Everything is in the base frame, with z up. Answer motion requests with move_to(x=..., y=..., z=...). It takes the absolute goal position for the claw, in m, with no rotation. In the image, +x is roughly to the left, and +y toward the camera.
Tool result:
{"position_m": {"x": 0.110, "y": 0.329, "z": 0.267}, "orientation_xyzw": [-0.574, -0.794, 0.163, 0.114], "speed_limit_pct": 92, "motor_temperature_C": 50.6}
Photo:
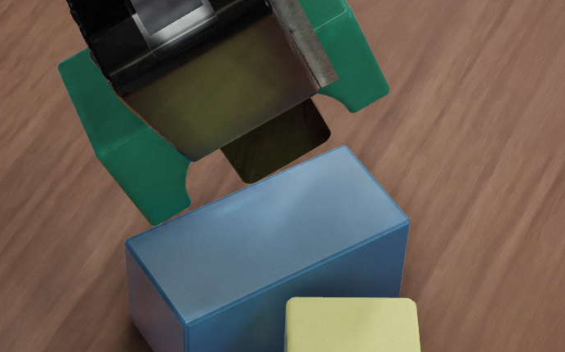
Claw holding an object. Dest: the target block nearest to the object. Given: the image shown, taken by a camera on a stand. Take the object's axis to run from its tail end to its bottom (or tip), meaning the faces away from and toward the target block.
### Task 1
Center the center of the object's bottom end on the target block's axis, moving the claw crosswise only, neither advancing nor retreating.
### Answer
move_to(x=0.106, y=0.342, z=0.267)
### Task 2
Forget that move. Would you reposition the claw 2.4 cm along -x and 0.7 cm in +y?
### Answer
move_to(x=0.086, y=0.336, z=0.267)
